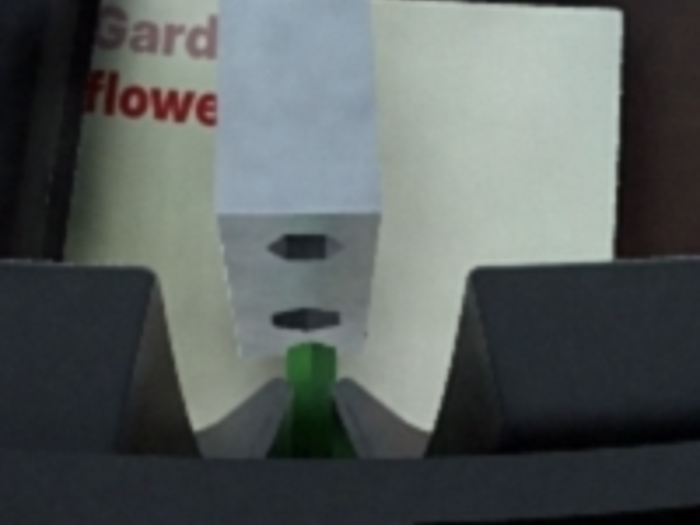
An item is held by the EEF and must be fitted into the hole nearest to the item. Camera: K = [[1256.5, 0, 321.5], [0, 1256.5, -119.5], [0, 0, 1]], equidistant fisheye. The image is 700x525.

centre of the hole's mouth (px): [306, 319]
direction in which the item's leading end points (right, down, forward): [-0.01, -0.62, 0.78]
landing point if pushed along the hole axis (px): [310, 309]
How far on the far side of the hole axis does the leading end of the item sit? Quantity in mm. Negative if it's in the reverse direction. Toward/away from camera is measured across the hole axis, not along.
-4.6
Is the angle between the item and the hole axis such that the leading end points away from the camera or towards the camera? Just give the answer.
away
